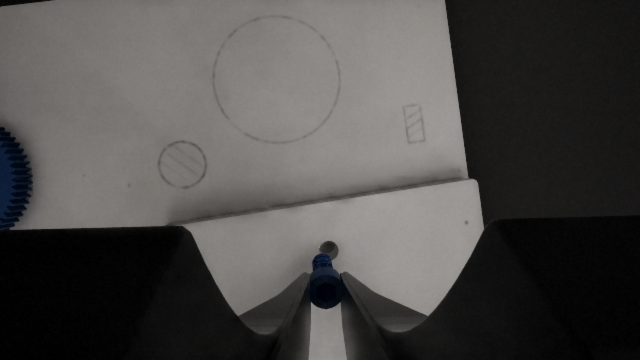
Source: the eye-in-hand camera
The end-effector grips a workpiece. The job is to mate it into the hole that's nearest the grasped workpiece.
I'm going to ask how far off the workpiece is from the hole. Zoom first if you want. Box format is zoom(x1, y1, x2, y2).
zoom(260, 220, 360, 320)
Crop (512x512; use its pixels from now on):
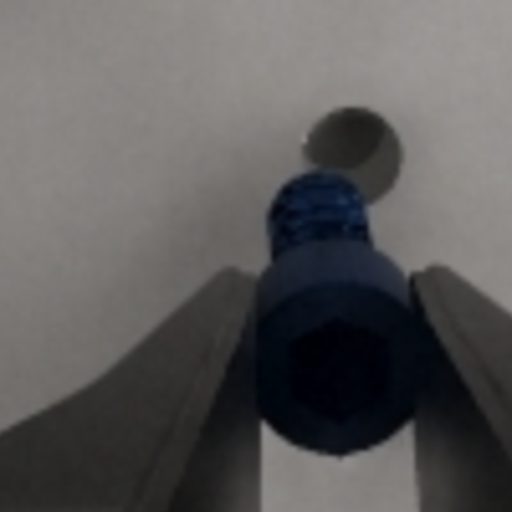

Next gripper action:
Swing the workpiece's rear end 7 degrees toward the top of the picture, pivoting on its leading end. Shift the workpiece 4.2 mm right and 1.5 mm toward the top of the picture. Then slide it straight in.

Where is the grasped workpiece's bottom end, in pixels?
[316, 216]

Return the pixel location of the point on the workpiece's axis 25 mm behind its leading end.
[335, 349]

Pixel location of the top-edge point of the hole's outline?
[352, 108]

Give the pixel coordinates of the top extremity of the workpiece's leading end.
[317, 168]

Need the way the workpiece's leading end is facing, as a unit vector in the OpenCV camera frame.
[-0.05, -0.14, 0.99]

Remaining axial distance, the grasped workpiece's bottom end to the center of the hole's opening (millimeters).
Hard to tell from nearly end-on: roughly 0 to 18 mm. A look from the side would settle it.

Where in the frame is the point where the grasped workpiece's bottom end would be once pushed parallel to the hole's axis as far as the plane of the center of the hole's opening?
[305, 175]

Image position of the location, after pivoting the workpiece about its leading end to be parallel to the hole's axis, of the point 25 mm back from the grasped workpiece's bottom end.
[343, 309]
